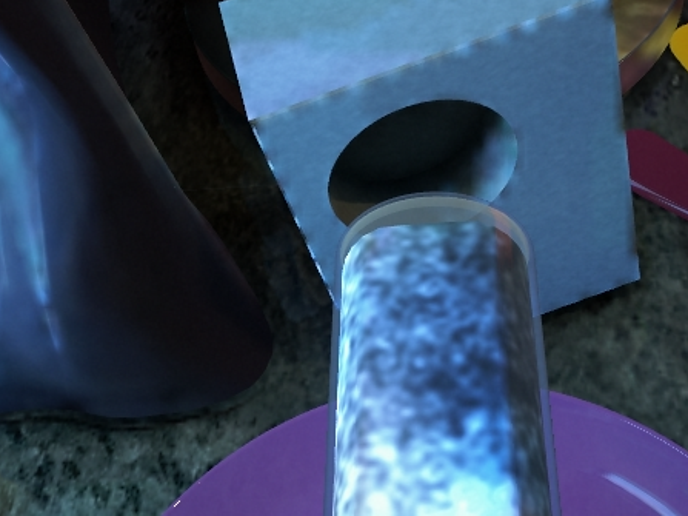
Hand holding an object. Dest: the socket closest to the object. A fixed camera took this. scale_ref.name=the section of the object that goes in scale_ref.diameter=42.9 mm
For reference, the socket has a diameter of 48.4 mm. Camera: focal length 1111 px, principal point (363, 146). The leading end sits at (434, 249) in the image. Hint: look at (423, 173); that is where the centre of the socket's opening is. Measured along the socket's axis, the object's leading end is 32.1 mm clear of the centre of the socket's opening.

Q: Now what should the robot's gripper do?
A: Swing the object's rear end 15.2° right, pivoting on its leading end. Shift the object 4 mm right and 12 mm away from the camera. Then slide it straight in.
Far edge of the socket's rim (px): (445, 230)
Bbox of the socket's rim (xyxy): [327, 99, 517, 240]
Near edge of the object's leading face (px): (411, 188)
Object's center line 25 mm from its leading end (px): (436, 347)
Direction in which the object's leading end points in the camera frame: [0.02, -0.73, 0.68]
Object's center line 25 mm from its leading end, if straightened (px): (469, 341)
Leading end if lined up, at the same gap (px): (463, 273)
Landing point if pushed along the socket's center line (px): (395, 148)
